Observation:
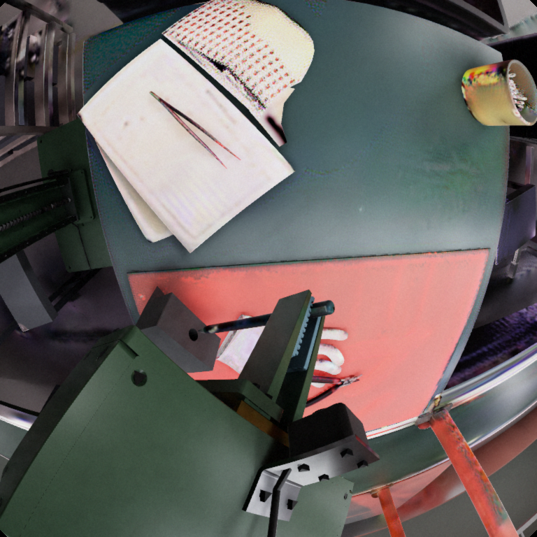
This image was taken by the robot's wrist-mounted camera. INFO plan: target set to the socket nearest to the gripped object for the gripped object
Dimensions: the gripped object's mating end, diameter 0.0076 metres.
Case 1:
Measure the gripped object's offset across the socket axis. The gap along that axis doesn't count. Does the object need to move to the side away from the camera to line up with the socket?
Yes
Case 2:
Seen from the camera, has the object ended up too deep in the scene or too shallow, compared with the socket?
Too shallow
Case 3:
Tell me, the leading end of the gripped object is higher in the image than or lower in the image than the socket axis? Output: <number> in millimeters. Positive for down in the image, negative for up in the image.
-2.2
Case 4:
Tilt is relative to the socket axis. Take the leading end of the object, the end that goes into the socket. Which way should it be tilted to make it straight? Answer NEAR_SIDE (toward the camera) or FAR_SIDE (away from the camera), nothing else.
NEAR_SIDE
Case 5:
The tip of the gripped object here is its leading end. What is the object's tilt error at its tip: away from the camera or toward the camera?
The tip is off by 14.9° away from the camera.
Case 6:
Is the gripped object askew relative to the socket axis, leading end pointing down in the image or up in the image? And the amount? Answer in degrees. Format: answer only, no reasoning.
up, 2.5 deg
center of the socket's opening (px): (193, 334)
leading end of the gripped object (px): (198, 331)
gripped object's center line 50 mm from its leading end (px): (231, 325)
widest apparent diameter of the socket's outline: 13 px
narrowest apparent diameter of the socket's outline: 9 px
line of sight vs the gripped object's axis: 33.1 deg
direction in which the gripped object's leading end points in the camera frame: [-0.74, 0.26, 0.62]
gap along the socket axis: 10.8 mm
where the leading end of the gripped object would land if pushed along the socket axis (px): (190, 332)
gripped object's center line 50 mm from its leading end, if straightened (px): (240, 320)
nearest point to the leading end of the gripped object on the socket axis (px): (201, 332)
